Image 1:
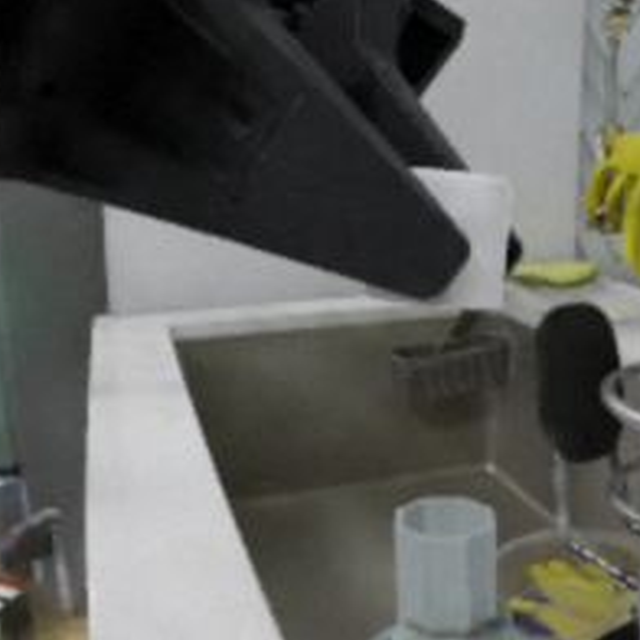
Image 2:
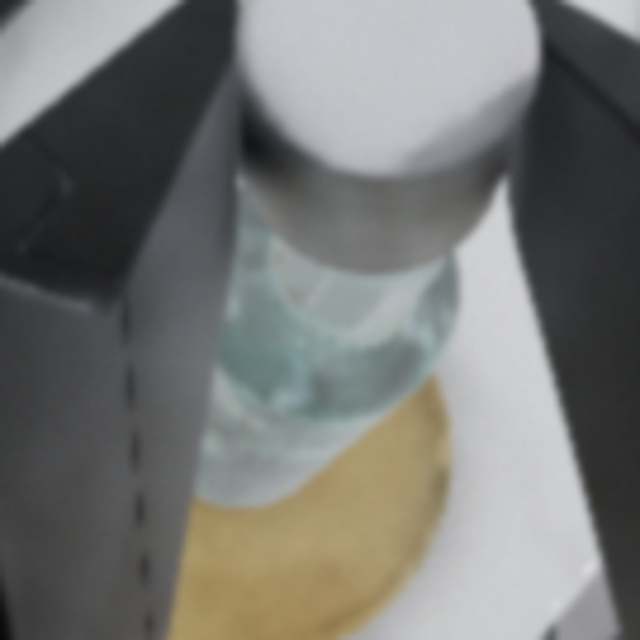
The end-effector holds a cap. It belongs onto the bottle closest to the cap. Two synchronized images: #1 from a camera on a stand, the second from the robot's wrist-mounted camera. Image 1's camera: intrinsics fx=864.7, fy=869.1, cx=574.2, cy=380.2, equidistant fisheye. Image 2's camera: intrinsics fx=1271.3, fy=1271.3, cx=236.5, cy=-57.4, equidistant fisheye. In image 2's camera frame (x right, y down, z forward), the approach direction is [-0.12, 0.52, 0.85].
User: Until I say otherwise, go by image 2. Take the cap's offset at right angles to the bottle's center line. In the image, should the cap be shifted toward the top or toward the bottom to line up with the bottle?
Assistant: Toward the top

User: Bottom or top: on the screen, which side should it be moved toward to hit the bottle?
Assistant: top

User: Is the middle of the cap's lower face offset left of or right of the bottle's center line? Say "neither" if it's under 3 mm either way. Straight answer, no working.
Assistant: left

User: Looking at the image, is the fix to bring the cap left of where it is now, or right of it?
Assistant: The fix is to bring it right.

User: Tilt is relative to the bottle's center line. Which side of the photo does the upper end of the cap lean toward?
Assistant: The left.

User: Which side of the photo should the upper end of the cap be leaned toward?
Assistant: The right.
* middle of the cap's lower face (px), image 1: [433, 301]
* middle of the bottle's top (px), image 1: [444, 517]
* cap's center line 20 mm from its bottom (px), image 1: [445, 182]
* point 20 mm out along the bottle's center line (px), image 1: [443, 403]
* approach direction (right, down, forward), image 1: [-0.04, 0.96, 0.28]
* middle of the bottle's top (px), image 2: [382, 219]
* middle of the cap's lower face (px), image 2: [371, 151]
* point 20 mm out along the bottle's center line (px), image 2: [427, 154]
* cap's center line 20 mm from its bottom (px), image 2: [388, 41]
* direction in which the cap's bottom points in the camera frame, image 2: [0.03, 0.54, 0.84]
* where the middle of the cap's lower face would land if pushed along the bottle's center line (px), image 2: [304, 264]
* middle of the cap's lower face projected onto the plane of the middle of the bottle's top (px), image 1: [434, 492]

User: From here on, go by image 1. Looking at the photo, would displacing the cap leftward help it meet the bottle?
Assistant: No

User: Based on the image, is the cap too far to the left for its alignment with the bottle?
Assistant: Yes
